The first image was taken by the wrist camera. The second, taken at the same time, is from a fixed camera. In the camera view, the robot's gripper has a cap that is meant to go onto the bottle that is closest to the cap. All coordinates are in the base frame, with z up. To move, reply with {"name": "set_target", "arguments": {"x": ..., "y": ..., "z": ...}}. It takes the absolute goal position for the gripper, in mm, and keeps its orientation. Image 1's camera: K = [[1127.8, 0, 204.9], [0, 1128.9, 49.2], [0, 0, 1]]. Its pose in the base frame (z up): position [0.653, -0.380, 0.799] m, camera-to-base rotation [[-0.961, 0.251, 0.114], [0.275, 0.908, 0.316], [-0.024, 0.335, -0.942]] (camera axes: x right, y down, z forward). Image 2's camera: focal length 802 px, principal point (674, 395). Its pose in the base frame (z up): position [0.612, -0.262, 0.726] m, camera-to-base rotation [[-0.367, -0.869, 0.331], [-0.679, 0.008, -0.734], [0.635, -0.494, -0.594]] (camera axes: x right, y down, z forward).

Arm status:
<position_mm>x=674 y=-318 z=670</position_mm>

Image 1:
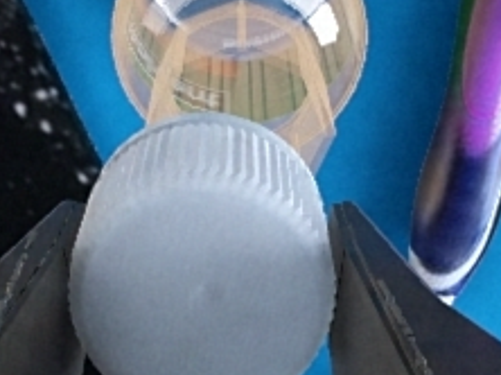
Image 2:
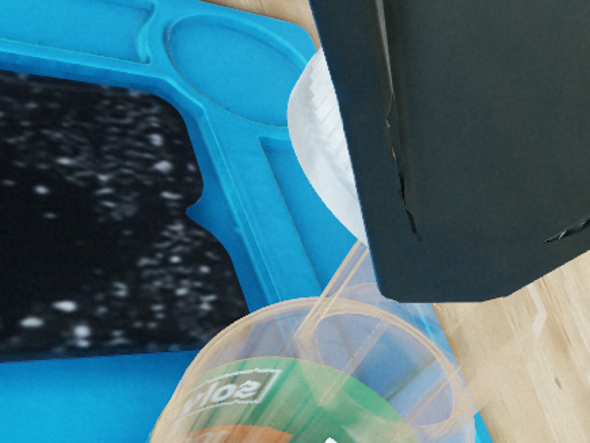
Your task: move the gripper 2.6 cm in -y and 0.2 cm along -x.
{"name": "set_target", "arguments": {"x": 672, "y": -344, "z": 670}}

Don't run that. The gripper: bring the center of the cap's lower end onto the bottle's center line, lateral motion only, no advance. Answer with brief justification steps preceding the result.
Now at x=674 y=-318 z=670
Move by x=-7 y=-8 z=0
x: 674 - 7 = 667
y: -318 - 8 = -326
z: 670 + 0 = 670
Answer: {"name": "set_target", "arguments": {"x": 667, "y": -326, "z": 670}}
